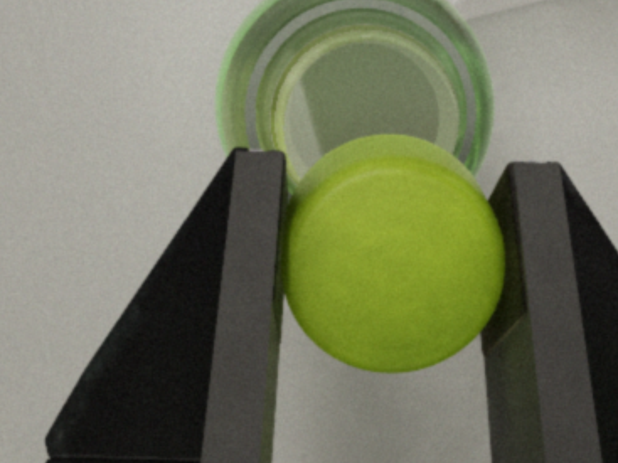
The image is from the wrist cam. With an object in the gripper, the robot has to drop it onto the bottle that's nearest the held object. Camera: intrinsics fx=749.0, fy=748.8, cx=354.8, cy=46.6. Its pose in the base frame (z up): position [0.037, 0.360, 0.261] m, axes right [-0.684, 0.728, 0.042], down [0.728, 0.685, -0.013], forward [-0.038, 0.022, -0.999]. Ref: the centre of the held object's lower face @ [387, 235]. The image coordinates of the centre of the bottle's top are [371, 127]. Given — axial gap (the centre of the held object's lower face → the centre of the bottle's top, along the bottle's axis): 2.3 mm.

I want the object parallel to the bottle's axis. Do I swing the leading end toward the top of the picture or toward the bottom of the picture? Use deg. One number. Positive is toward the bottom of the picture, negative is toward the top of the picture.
8
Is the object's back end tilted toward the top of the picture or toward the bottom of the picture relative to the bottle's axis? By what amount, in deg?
8° down
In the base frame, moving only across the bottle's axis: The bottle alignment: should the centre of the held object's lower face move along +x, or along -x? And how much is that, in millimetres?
9.6 mm -x
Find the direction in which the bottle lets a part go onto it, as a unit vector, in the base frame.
[0.00, 0.00, -1.00]
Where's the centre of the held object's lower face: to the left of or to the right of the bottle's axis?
right
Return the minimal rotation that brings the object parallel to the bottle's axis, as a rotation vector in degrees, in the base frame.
[5, -6, 0]
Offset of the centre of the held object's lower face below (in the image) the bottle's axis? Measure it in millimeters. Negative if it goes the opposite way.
15.3
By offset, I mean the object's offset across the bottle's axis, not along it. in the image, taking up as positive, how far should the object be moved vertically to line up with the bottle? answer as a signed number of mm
+15.3 mm
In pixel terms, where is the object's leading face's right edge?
[491, 234]
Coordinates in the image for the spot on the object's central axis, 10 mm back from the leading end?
[393, 264]
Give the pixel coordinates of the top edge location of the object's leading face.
[388, 133]
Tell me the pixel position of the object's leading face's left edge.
[282, 236]
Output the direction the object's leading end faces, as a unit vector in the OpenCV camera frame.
[-0.03, -0.12, 0.99]
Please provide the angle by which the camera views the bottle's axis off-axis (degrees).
7
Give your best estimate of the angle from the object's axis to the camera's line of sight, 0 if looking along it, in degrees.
22
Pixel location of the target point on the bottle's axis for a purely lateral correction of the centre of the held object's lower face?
[372, 129]
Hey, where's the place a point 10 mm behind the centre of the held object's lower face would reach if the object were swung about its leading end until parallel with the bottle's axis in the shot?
[393, 253]
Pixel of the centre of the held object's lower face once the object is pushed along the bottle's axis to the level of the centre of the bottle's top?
[386, 231]
